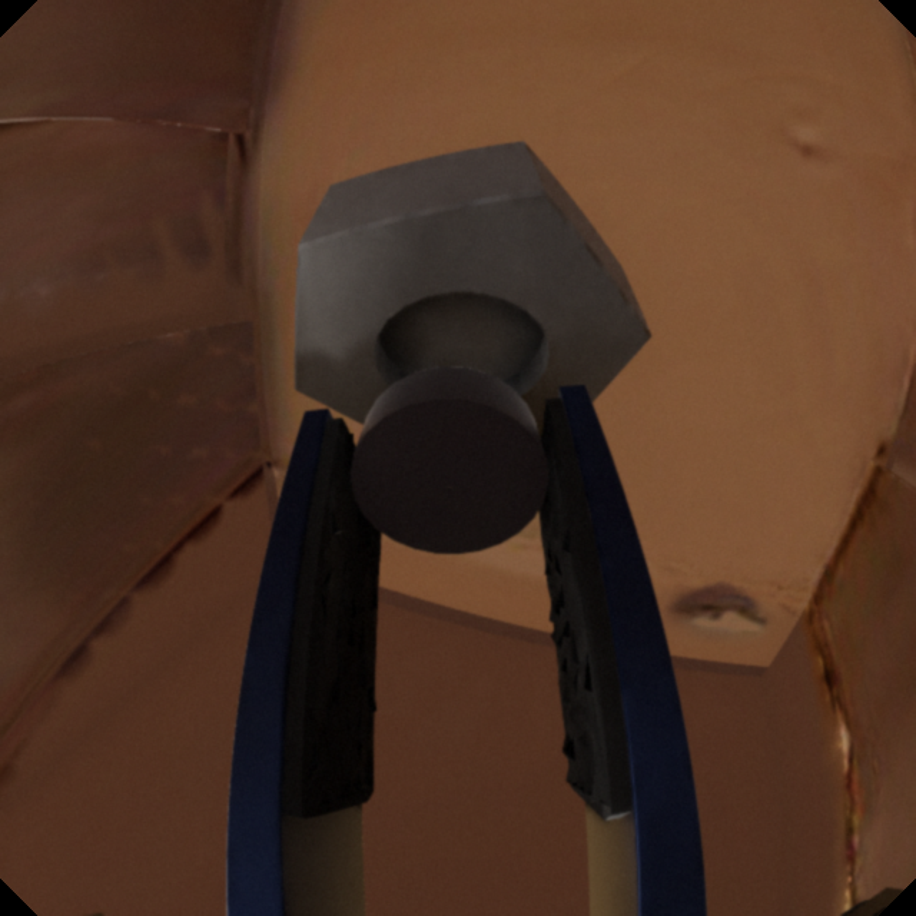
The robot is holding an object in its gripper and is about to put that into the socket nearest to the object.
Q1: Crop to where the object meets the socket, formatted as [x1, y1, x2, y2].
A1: [300, 240, 630, 570]
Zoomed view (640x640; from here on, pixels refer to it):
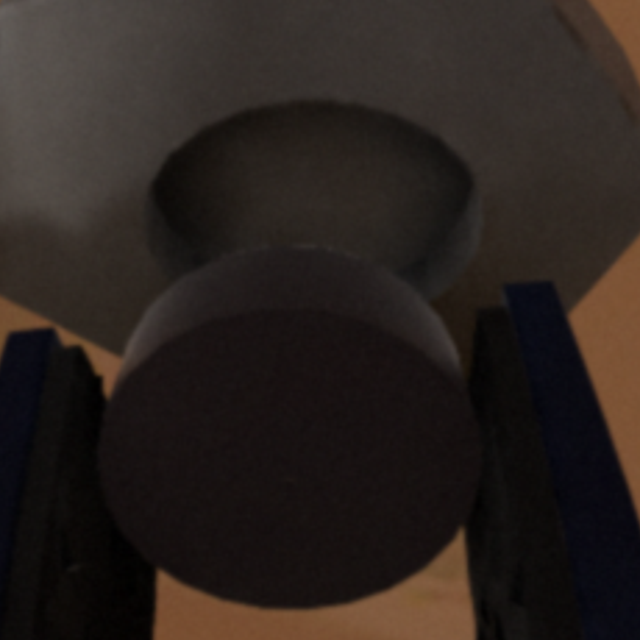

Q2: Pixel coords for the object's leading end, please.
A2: (291, 398)

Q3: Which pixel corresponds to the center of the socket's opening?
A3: (313, 234)

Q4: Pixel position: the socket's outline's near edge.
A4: (315, 99)

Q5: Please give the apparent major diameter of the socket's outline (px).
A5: 341

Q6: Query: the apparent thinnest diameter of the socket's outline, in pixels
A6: 233

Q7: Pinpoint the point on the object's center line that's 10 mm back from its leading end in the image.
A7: (289, 476)

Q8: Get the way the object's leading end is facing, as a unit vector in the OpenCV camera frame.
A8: [0.00, -0.59, 0.81]

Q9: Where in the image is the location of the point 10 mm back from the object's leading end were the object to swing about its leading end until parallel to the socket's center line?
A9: (290, 510)

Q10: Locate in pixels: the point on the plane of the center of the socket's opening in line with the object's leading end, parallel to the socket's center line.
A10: (292, 232)

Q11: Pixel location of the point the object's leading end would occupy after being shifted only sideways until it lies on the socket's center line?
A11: (314, 399)

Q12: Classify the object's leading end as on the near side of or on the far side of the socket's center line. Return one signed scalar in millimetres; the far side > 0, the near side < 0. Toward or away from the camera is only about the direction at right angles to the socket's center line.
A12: -0.2

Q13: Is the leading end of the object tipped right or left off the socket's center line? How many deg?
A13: 0°

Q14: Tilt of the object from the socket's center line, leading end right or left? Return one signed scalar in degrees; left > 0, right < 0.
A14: 0

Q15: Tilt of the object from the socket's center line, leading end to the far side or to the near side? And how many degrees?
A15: 24° to the far side

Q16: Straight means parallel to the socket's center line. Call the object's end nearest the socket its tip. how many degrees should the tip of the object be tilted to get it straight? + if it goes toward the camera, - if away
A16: +24°

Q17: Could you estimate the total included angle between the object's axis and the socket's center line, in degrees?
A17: 24
